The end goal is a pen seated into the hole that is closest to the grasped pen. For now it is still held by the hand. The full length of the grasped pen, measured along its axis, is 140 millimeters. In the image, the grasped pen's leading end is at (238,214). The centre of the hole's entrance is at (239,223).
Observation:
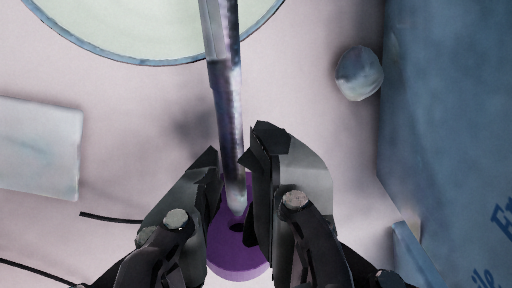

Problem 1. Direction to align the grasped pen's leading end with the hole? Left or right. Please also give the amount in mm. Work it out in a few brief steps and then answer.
Leading end at (238,214), hole at (239,223)
Gap along the axis ≈ 14.8 mm
Pushed straight in, it lands at (238,223)
Its miss has a component of 0.8 px left
Scale that way ≈ 1.64 px/mm
Offset = 0.8 / 1.64 = 0.5 mm
Final answer: Right, 0.5 mm

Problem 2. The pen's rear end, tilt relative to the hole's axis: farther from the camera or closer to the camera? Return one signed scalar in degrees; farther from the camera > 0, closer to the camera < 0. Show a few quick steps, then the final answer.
If it were straight, the pen would be seen about 21° from end-on
It's seen about 34° from end-on
Its rear end leans 34 - 21 = 13° farther from the camera, so its leading end points closer to the camera
Final answer: 13

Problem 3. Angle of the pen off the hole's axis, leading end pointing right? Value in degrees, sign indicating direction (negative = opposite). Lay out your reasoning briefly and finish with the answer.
Leading end at (238,214)
50 mm back along its center line: (232,151)
If it were straight, that would be at (237,172)
The difference has a component of 5.7 px left
At about 2.26 px/mm, that's 5.7 / 2.26 = 2.5 mm
Its rear end leans asin(2.5 / 50) = 3° that way, so its leading end points right
Final answer: 3
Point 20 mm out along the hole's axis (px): (239,211)
